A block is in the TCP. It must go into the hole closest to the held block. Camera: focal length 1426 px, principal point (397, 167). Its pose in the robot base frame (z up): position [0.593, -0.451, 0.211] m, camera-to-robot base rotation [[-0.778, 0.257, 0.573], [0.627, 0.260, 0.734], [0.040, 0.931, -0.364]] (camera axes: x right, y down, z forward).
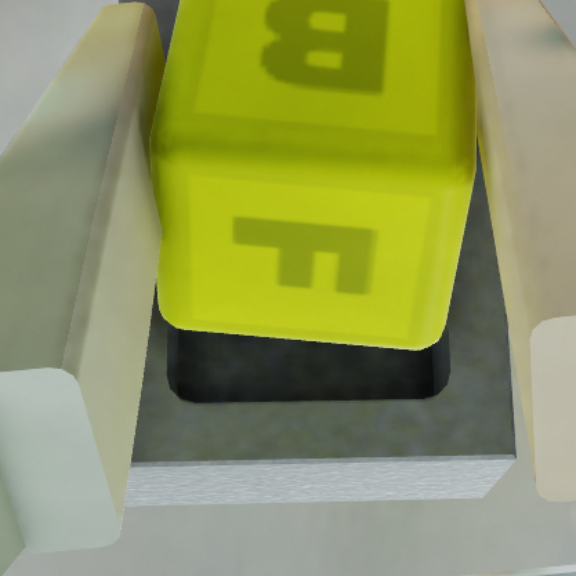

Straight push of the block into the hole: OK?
No. Tilt the block's tail end 20.7° toward the viewer, pivoting on its leading end. Roll it 6.2° anticlockwise, as seen from its tail end. Then slide it straight in.
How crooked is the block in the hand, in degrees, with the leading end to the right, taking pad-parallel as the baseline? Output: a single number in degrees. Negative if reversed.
-9.4
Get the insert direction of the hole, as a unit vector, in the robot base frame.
[0.69, 0.73, 0.00]
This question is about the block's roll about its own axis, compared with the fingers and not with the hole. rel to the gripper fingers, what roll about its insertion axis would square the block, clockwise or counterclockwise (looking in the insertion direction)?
counterclockwise
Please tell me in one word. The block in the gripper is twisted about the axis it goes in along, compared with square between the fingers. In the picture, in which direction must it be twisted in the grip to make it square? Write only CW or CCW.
CCW
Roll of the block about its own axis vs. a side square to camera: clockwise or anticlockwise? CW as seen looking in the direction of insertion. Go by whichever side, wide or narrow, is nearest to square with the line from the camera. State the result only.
Clockwise
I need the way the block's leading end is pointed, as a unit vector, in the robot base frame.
[0.67, 0.66, 0.35]
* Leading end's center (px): (310, 240)
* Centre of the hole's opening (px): (308, 264)
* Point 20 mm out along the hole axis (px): (311, 214)
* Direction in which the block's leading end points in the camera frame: [-0.09, 0.67, 0.74]
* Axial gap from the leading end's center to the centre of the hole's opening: 10.6 mm
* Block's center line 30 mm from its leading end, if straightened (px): (316, 151)
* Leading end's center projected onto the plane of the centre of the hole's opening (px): (308, 265)
